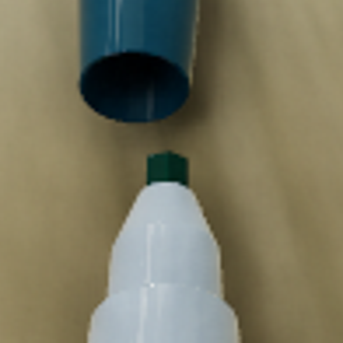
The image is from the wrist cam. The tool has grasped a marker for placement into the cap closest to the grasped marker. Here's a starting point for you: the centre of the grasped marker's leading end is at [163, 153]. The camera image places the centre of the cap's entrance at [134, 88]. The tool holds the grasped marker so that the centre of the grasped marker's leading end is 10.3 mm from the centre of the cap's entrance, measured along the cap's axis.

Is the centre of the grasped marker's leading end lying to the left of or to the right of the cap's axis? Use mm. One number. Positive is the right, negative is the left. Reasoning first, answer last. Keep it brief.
Leading end at [163, 153], cap at [134, 88]
Gap along the axis ≈ 10.3 mm
Pushed straight in, it lands at [165, 87]
Its miss has a component of 30.5 px to the right
Scale that way ≈ 8.12 px/mm
Offset = 30.5 / 8.12 = 3.8 mm
Answer: +3.8
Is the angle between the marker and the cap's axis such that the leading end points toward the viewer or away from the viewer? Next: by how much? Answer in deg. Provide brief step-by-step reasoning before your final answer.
If it were straight, the marker would be seen about 51° from end-on
It's seen about 50° from end-on
Its rear end leans 51 - 50 = 1° toward the viewer, so its leading end points away from the viewer
Answer: 1 deg away
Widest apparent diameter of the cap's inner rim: 105 px
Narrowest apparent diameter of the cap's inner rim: 69 px
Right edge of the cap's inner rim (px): [187, 90]
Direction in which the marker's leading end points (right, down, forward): [-0.02, -0.72, 0.69]
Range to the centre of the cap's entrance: 17.1 cm
